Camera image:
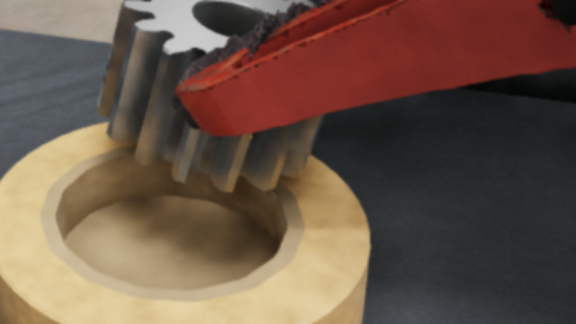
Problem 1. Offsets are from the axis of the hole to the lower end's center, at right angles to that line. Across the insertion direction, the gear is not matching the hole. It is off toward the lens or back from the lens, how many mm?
Back from the lens, 16.0 mm.
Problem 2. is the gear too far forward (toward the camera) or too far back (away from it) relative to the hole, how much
too far back, 16.0 mm
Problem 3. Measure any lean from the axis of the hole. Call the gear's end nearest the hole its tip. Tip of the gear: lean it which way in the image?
Right
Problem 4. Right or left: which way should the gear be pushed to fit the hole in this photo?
It should be pushed to the left.
